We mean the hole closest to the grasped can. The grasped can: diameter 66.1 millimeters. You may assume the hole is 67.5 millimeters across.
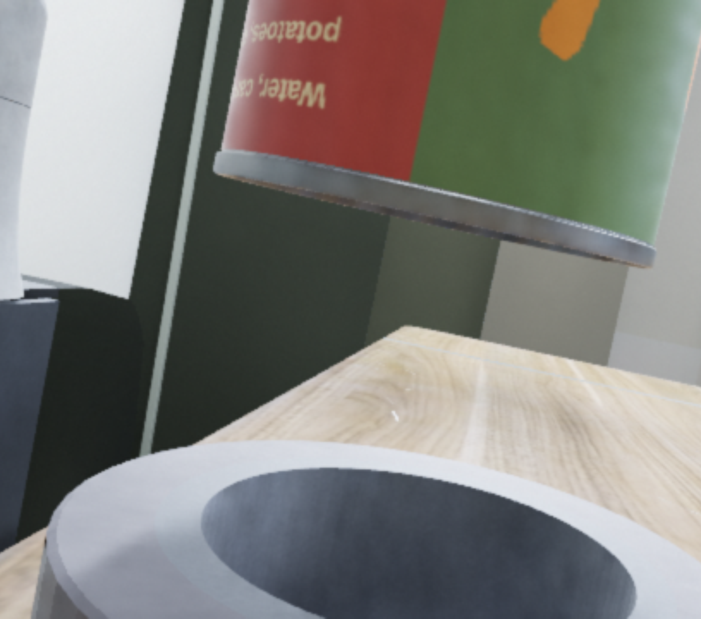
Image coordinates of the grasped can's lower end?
[438, 223]
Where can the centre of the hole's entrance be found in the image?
[425, 537]
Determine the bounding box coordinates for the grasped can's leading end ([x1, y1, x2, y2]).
[212, 172, 651, 269]
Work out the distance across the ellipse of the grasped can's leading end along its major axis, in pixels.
449 px
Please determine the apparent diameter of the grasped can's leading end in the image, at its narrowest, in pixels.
10 px
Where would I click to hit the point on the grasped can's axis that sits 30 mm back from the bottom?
[479, 27]
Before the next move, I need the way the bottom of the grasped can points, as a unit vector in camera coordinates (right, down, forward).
[-0.21, 0.97, 0.07]
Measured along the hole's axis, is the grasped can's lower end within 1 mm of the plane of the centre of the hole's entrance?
No
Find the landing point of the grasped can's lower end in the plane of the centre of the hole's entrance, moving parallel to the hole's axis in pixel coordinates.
[375, 530]
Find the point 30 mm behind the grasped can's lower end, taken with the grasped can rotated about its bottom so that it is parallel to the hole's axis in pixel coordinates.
[478, 29]
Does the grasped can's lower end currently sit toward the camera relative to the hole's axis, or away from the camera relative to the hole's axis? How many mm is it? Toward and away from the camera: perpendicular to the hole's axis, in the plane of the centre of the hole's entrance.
Toward, 1.0 mm
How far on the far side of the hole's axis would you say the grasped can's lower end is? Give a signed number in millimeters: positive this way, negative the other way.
-1.0
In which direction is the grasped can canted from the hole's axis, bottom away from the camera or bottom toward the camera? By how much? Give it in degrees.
Away, 1.6°
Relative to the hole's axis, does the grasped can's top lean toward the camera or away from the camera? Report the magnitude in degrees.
Toward, 1.6°
